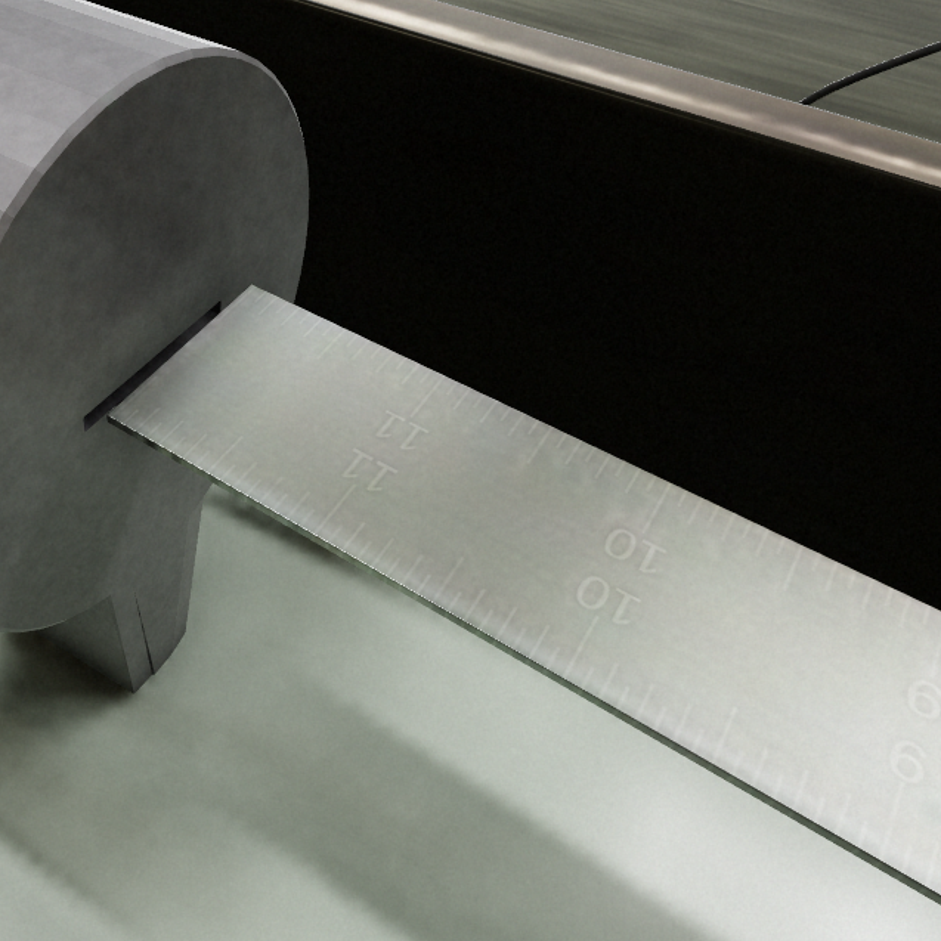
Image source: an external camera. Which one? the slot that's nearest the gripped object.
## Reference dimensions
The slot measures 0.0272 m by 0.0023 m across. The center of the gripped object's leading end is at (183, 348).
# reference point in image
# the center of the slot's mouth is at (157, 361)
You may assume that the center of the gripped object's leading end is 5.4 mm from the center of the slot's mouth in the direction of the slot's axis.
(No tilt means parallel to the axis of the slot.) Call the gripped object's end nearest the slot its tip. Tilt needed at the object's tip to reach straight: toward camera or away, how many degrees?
Toward, 2°

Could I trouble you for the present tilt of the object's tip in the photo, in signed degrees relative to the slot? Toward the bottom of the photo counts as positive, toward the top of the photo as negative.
-2°

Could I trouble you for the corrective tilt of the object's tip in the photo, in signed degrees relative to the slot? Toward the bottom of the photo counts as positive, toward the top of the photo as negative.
+2°

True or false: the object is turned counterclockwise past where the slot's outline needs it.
True

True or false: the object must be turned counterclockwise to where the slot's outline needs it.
False

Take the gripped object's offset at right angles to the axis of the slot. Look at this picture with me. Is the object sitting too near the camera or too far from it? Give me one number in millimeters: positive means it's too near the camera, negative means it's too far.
+6.0 mm

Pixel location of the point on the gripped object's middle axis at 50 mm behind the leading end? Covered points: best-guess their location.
(604, 568)

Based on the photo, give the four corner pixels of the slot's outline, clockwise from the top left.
(83, 417), (221, 299), (220, 314), (84, 432)

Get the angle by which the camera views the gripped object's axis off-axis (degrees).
61°

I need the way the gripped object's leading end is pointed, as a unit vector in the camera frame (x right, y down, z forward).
[-0.82, -0.44, 0.38]

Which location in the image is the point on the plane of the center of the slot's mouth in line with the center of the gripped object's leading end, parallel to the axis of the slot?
(144, 330)

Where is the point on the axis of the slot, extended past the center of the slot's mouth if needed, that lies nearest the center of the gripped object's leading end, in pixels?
(194, 379)
